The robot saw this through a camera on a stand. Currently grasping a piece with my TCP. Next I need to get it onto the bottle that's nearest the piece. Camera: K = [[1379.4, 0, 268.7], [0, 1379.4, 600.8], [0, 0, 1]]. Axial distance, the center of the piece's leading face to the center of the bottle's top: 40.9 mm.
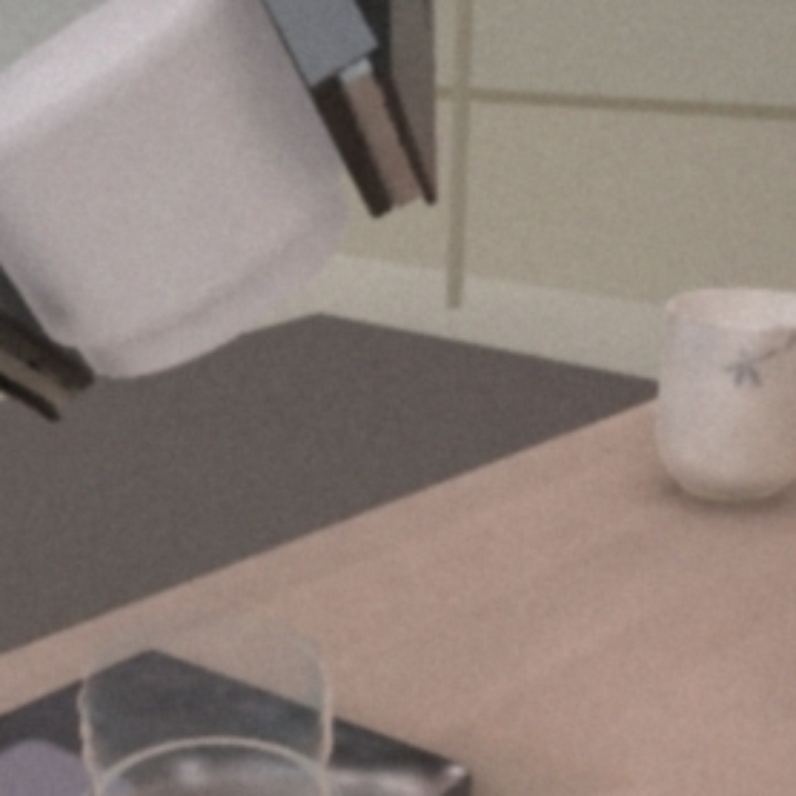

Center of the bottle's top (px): (205, 682)
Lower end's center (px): (217, 284)
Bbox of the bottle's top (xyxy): [78, 625, 330, 747]
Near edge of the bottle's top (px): (206, 748)
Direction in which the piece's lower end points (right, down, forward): [0.48, 0.71, 0.52]
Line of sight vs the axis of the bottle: 61.3°
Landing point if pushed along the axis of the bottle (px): (231, 660)
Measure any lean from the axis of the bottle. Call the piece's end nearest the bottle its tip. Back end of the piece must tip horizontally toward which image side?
Right
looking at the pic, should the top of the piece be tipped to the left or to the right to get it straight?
right
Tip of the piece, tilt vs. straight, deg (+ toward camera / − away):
-9.1°
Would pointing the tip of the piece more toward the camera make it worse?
No
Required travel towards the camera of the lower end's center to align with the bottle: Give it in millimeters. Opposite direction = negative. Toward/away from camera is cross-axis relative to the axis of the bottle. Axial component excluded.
5
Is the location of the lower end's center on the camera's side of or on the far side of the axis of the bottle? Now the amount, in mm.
Far side, 5 mm
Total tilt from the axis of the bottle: 29.2°
